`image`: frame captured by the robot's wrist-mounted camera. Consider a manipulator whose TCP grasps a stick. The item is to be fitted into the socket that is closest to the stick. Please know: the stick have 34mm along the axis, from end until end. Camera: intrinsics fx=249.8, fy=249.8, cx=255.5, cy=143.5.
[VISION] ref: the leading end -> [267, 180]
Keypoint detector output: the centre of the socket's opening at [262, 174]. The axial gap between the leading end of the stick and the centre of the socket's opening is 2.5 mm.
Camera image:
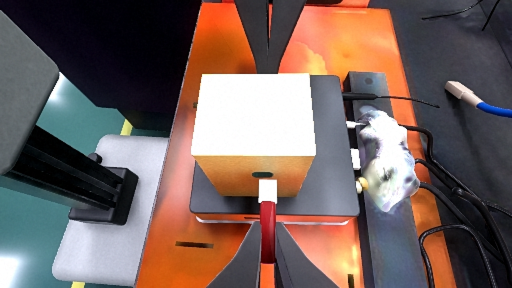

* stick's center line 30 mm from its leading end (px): [267, 252]
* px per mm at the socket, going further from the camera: 0.7
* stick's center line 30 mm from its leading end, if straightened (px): [267, 252]
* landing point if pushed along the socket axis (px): [267, 175]

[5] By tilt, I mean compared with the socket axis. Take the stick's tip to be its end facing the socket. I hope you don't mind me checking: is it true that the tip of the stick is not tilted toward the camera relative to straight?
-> No

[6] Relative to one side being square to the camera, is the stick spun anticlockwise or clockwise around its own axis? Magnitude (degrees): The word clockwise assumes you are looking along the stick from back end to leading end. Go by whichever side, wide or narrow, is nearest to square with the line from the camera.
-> clockwise, 1 degree

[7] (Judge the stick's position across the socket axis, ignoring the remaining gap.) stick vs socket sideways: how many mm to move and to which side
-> 2 mm, left

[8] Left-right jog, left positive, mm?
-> 2 mm

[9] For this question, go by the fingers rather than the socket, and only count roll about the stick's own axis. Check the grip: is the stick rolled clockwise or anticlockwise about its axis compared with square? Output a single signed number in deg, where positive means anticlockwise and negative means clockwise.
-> 1
